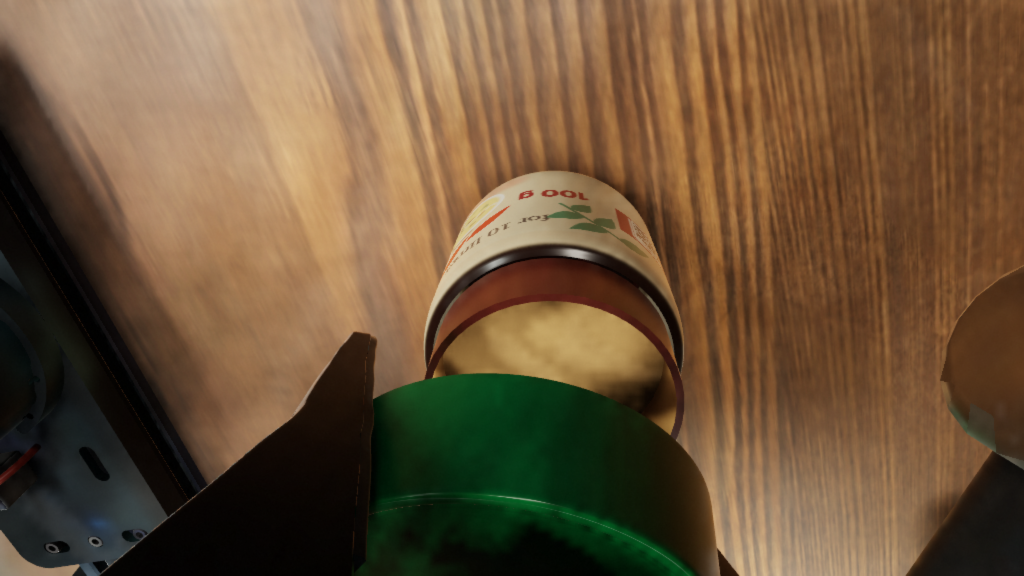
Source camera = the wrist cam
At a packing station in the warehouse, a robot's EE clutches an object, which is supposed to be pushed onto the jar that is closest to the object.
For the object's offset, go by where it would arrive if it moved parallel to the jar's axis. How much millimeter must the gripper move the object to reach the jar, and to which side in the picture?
6.9 mm to the right
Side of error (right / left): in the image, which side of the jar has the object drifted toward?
Left
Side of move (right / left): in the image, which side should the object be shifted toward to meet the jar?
Right
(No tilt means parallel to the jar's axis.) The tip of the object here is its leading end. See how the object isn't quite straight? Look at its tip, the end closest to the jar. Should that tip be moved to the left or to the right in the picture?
Left
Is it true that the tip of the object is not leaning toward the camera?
No
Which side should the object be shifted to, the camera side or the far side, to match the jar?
The far side, 4.6 mm.
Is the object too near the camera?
Yes
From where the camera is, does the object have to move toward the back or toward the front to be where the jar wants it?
back
